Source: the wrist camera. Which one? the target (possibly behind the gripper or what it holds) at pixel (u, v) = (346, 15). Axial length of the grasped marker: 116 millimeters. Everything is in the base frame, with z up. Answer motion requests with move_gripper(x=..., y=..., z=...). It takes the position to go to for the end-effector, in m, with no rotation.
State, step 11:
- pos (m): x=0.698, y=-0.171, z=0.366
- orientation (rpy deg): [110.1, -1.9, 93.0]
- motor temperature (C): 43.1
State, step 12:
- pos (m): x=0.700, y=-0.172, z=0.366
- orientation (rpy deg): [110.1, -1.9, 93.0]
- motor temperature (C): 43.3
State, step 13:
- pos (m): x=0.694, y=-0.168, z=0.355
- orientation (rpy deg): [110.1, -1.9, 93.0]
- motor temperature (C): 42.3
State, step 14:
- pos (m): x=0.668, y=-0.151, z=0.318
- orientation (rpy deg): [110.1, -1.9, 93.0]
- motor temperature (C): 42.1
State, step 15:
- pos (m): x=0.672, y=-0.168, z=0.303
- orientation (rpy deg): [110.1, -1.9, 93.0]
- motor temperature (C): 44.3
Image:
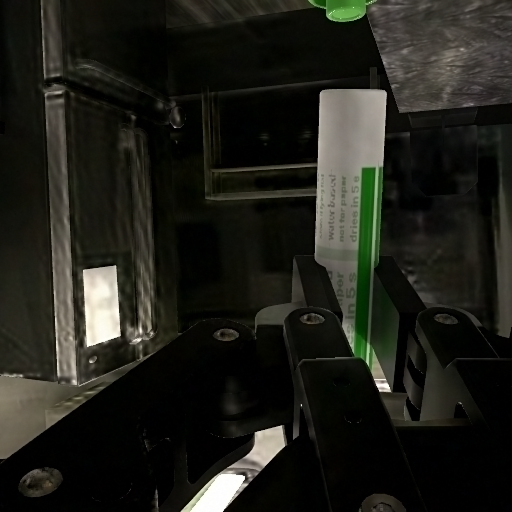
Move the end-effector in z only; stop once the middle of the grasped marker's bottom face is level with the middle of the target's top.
move_gripper(x=0.672, y=-0.168, z=0.286)
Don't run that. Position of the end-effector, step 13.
x=0.694, y=-0.168, z=0.355
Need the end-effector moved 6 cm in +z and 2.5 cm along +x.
move_gripper(x=0.697, y=-0.168, z=0.363)
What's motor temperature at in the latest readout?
44.3 C
